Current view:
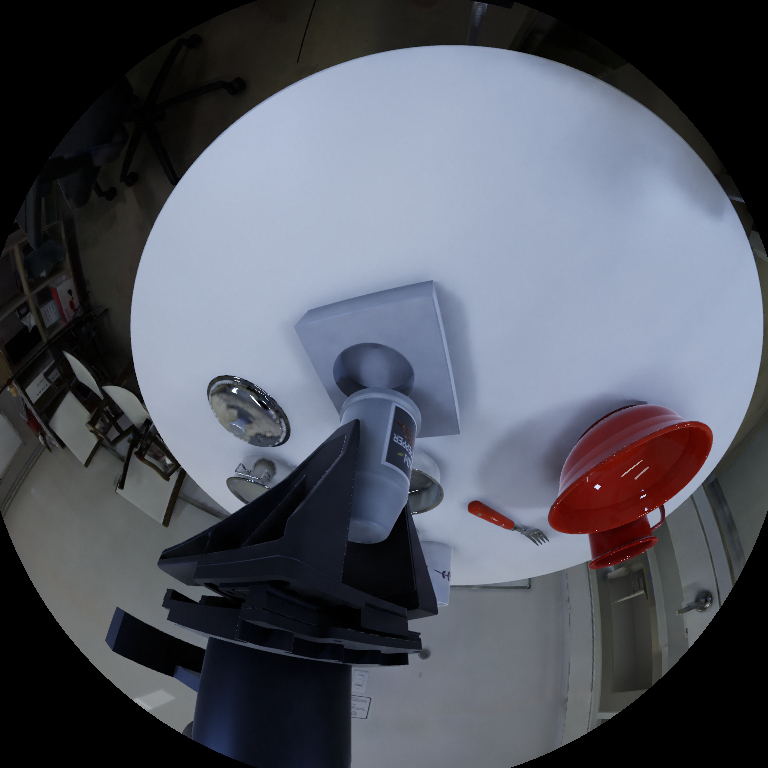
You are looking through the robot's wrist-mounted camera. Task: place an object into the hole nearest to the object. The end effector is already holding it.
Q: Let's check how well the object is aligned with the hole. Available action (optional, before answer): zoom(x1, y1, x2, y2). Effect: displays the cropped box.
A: zoom(220, 300, 510, 590)
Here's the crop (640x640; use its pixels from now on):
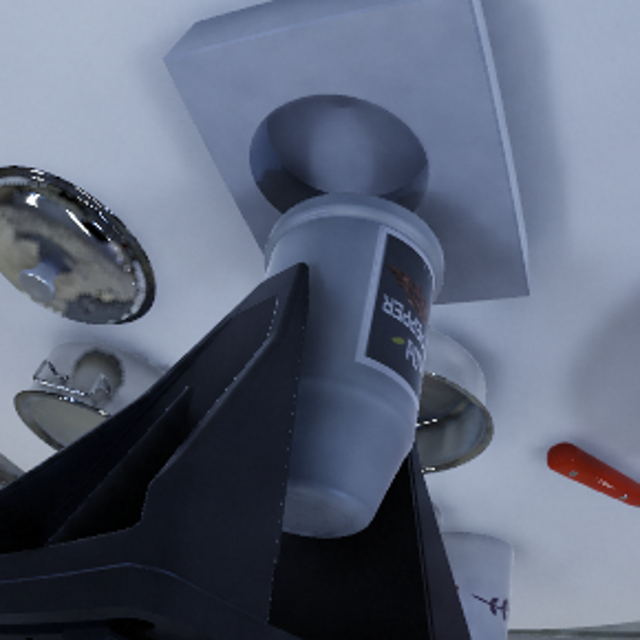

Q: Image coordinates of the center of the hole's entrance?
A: (337, 170)

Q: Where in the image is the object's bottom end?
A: (354, 259)

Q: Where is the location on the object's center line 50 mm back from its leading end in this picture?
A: (318, 419)

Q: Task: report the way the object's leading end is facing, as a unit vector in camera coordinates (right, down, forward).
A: [0.14, -0.58, 0.80]

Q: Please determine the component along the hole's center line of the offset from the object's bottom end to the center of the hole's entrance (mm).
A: 14.7 mm

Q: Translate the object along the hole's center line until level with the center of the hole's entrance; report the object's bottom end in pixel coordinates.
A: (363, 222)

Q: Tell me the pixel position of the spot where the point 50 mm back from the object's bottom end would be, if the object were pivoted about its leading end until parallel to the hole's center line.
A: (315, 426)

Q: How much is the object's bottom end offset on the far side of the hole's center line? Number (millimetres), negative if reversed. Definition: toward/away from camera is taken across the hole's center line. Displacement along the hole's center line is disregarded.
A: 15.4

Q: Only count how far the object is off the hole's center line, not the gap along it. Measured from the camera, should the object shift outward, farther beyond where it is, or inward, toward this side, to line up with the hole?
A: Inward

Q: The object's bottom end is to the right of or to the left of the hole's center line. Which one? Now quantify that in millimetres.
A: right, 10.7 mm

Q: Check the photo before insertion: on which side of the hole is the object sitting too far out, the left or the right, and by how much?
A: The right, 10.7 mm

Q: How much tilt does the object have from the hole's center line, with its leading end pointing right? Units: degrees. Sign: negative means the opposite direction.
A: 0

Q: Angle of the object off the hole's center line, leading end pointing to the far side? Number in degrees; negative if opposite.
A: 4

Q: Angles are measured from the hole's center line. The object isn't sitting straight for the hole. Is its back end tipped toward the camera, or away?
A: Toward
